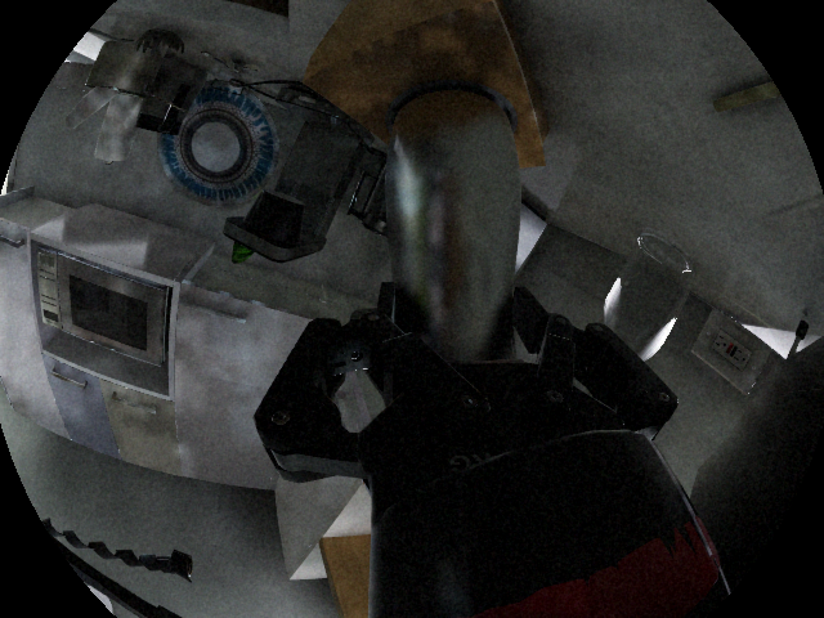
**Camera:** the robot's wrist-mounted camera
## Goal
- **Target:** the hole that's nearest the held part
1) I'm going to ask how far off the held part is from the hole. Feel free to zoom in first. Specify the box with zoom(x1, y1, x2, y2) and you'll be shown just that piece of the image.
zoom(230, 0, 670, 440)
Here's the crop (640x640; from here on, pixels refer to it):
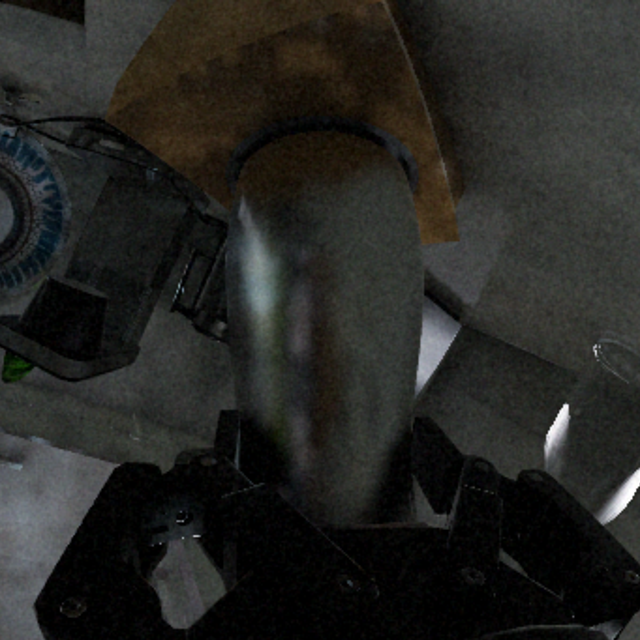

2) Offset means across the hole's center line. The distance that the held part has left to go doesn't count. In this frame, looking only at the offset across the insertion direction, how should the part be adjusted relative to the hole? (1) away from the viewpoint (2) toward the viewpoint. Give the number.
1

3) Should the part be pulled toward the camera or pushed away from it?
pushed
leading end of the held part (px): [322, 182]
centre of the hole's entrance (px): [322, 181]
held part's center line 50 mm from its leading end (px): [324, 271]
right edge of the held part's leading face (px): [403, 185]
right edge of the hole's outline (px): [408, 184]
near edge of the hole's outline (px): [320, 122]
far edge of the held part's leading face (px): [323, 222]
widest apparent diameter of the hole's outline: 176 px
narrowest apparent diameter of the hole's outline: 101 px
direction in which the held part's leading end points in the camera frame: [0.03, -1.00, 0.02]
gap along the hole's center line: 5.7 mm
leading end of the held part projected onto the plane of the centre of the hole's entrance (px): [322, 173]
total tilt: 0°
